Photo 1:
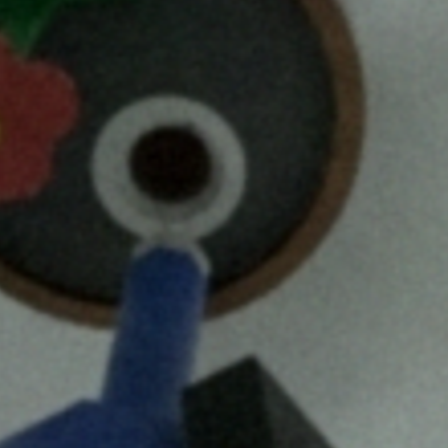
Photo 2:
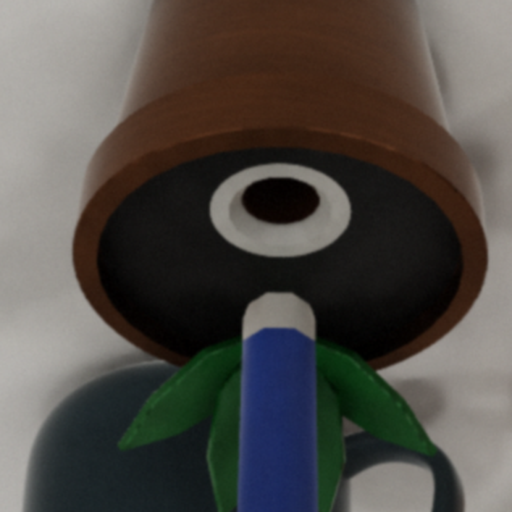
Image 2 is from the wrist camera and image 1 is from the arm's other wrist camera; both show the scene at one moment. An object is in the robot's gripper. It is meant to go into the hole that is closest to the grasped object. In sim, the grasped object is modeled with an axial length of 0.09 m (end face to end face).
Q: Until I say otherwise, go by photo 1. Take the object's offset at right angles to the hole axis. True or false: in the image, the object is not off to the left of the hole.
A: True

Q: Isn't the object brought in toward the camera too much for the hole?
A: No

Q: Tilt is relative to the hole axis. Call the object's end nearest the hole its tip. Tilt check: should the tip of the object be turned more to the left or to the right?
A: right

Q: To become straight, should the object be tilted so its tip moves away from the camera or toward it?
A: It should be tilted so its tip moves away from the camera.

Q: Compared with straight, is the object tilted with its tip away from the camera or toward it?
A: It's tilted with its tip toward the camera.
